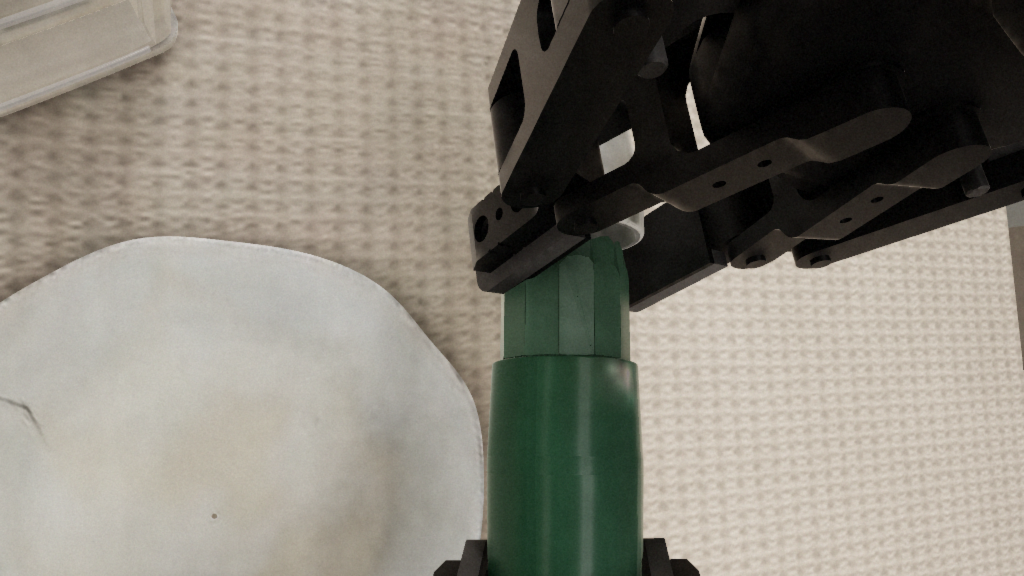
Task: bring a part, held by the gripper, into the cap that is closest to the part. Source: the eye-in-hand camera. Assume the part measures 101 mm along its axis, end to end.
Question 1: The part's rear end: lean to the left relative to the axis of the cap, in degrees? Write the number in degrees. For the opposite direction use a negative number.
0

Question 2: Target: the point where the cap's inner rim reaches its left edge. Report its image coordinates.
[507, 238]

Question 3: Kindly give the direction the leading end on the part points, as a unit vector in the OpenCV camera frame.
[0.01, -0.98, 0.22]

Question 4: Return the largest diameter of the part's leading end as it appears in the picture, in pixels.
114 px

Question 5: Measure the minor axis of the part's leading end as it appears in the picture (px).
31 px

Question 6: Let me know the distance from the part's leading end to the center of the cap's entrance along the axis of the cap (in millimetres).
3.5 mm

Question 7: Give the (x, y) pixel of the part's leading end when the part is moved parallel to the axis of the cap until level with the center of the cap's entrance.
[564, 233]

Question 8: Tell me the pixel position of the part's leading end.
[564, 246]

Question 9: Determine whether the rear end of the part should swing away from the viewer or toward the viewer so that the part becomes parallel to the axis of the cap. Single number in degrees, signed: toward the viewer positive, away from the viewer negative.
0

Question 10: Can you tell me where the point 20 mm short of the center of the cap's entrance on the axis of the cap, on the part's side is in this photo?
[571, 310]

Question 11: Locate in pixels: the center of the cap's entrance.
[571, 237]

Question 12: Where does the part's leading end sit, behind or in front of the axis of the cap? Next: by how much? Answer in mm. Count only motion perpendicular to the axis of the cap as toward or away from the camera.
In front, 4.0 mm
